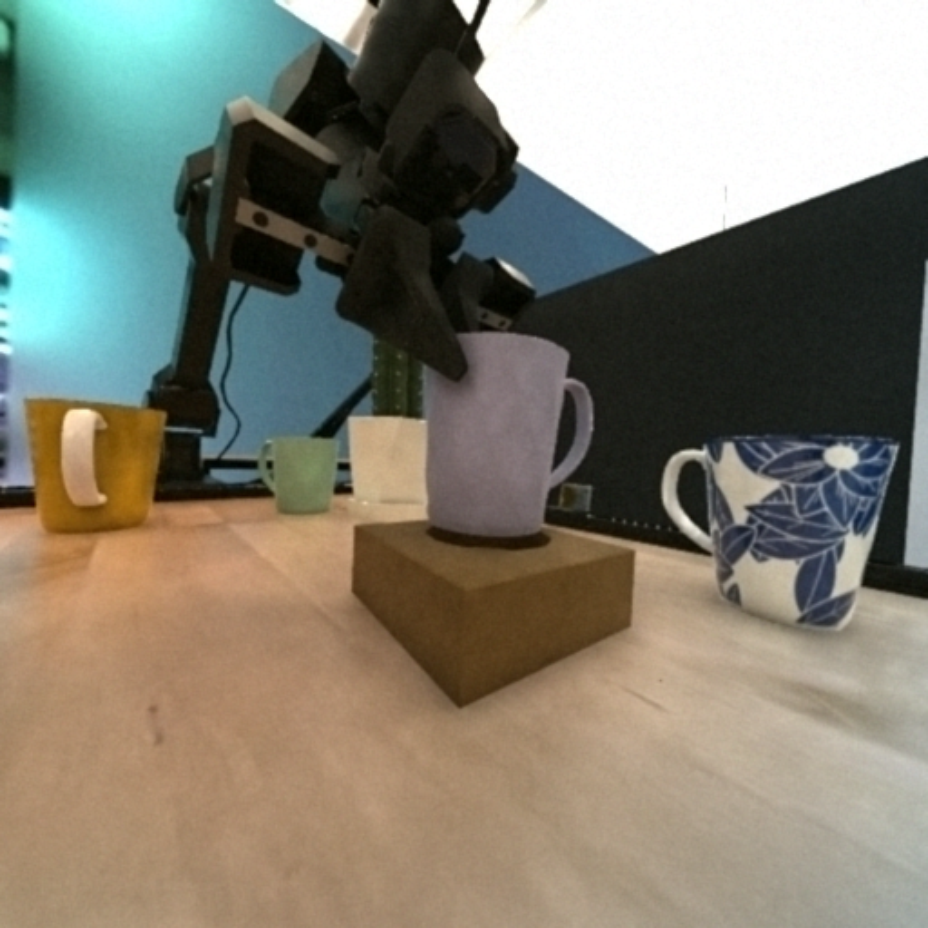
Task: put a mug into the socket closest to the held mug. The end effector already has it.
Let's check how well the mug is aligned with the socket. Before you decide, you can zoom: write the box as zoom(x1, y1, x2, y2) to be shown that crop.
zoom(260, 270, 610, 620)
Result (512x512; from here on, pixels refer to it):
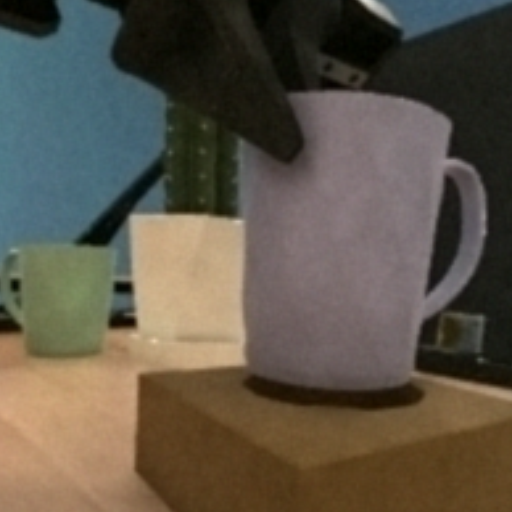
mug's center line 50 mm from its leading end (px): (335, 250)
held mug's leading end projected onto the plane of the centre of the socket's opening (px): (326, 381)
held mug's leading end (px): (326, 369)
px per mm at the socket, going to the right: 2.5
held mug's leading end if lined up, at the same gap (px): (333, 372)
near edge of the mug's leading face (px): (325, 388)

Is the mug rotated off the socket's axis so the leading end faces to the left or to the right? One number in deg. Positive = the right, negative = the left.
-1
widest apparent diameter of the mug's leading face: 164 px
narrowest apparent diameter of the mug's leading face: 33 px

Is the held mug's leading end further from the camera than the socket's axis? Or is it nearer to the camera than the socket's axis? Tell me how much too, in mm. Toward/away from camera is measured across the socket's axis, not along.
Unclear from this view: probably between 5.0 mm nearer and 16.0 mm further. A closer look or another angle would help.

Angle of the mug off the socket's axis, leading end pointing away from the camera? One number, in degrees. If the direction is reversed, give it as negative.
1
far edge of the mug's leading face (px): (327, 355)
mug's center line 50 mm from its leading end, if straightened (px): (332, 249)
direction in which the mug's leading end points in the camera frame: [-0.07, 1.00, 0.03]
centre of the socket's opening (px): (333, 385)
